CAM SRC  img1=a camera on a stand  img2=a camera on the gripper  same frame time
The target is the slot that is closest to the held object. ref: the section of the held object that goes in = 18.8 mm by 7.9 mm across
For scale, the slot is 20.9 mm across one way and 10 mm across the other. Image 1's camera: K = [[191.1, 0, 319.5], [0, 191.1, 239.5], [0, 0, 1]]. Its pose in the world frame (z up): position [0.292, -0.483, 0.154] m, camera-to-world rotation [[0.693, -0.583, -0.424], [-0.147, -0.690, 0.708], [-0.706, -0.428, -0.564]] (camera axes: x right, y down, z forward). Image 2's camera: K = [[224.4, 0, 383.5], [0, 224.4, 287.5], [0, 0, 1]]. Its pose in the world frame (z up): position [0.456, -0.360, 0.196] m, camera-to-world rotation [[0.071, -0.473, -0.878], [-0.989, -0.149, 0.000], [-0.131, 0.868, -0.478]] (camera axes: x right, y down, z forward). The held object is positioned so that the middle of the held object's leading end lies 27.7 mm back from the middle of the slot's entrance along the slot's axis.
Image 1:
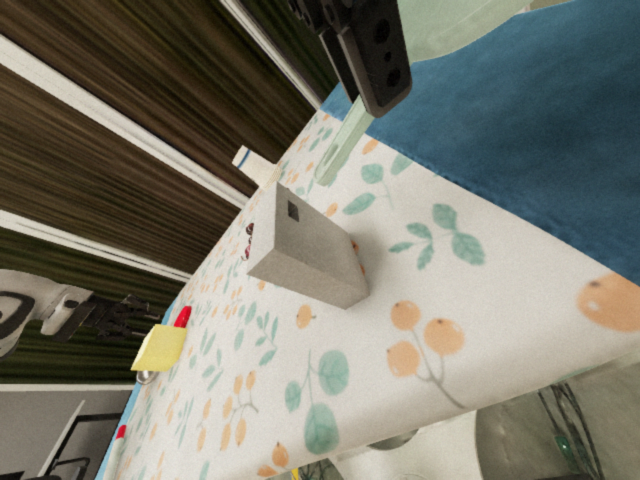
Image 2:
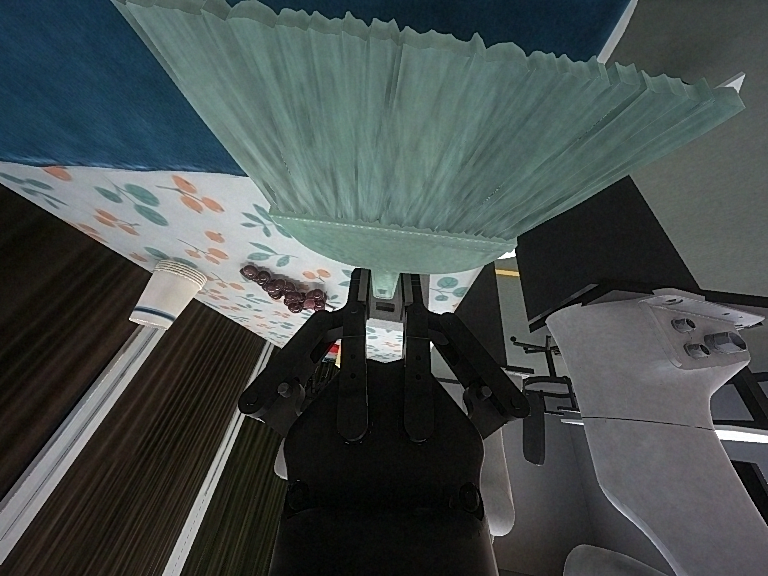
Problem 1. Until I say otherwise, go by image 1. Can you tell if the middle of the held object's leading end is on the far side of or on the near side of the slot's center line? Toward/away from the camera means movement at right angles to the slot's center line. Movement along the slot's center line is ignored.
far side
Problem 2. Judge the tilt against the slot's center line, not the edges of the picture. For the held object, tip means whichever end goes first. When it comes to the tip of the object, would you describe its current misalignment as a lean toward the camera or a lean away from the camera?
Away
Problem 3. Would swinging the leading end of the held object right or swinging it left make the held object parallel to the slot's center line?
left
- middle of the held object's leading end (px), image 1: (317, 181)
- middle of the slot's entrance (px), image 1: (293, 210)
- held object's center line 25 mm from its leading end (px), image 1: (339, 149)
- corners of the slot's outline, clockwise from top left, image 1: (287, 199), (297, 206), (299, 222), (288, 215)
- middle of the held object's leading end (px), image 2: (383, 295)
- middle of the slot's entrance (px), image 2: (385, 306)
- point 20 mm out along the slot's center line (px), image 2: (386, 298)
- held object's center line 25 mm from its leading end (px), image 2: (384, 287)
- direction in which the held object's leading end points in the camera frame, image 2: [-0.05, 0.29, 0.95]
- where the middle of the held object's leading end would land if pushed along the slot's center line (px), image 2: (381, 306)
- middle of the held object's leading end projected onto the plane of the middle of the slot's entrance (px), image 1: (292, 207)
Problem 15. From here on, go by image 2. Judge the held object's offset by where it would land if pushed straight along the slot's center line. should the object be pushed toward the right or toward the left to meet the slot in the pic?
toward the right
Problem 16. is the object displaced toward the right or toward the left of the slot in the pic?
toward the left
